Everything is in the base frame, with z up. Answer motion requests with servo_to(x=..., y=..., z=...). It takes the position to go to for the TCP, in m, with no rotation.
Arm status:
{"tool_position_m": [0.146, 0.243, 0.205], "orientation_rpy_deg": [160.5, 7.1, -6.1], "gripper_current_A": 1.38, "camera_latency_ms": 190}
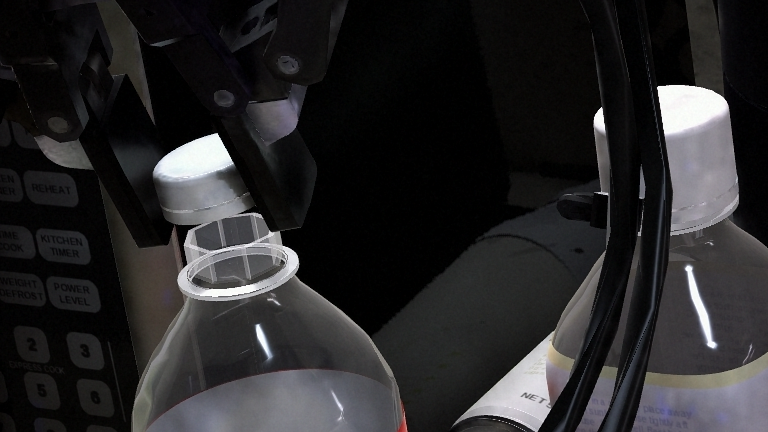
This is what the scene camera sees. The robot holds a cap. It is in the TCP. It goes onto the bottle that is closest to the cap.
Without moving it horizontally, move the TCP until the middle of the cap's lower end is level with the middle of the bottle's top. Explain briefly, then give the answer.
Now at [0.146, 0.243, 0.205]
Move by [0.000, 0.000, -0.010]
x: 0.146 + 0.000 = 0.146
y: 0.243 + 0.000 = 0.243
z: 0.205 - 0.010 = 0.195
Answer: servo_to(x=0.146, y=0.243, z=0.195)
